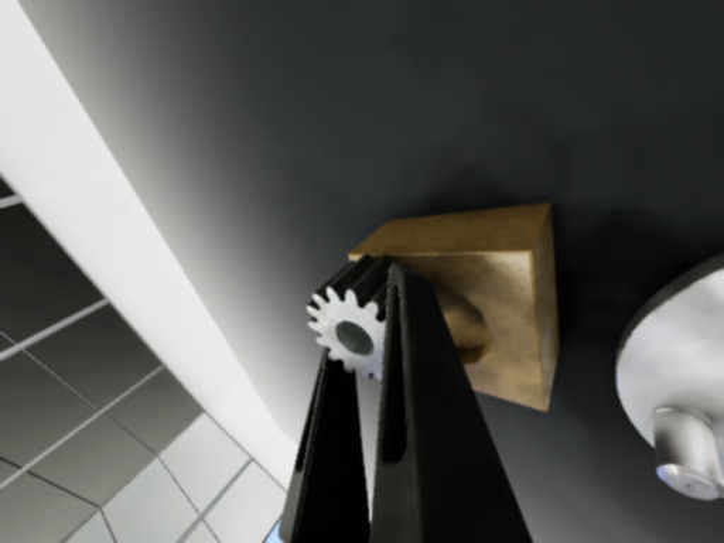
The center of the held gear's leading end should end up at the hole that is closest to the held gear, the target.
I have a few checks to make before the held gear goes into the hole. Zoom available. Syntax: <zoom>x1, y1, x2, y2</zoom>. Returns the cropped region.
<zoom>260, 140, 600, 480</zoom>
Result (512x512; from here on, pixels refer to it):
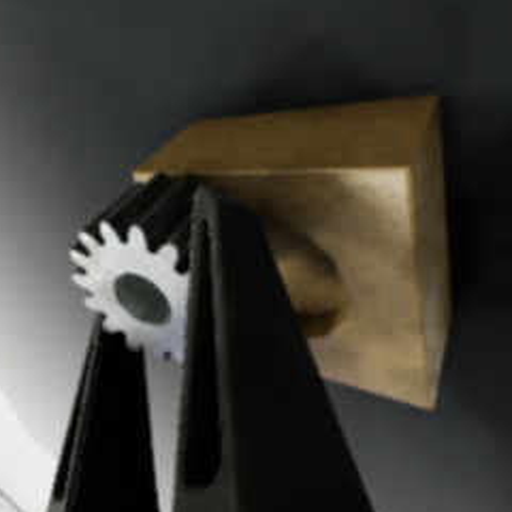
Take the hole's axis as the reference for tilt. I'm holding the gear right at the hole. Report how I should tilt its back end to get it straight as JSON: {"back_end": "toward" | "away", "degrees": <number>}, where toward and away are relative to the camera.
{"back_end": "away", "degrees": 7}
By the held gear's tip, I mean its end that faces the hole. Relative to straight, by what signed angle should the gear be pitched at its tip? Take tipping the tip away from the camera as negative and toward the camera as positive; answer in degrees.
+7°
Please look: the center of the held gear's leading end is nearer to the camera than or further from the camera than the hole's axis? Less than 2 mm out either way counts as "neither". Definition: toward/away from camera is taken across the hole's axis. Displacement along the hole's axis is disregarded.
neither
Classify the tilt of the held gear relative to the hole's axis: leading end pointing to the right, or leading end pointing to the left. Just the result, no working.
Left
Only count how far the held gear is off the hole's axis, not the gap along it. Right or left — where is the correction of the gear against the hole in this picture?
Right
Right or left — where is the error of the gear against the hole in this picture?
Left
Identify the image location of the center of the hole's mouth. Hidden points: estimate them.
(260, 277)
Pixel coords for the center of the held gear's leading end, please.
(189, 240)
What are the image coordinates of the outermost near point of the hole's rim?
(303, 231)
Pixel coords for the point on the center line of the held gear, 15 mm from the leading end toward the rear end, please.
(162, 273)
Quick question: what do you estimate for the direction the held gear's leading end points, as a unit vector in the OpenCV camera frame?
[0.51, -0.48, 0.72]
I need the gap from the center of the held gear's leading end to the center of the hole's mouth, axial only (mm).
4
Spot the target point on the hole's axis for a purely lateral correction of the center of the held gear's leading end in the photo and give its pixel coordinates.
(253, 288)
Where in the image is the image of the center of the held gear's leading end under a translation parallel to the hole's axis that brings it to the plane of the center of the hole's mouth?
(198, 230)
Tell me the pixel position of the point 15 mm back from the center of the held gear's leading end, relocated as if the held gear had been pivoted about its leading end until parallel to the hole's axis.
(158, 276)
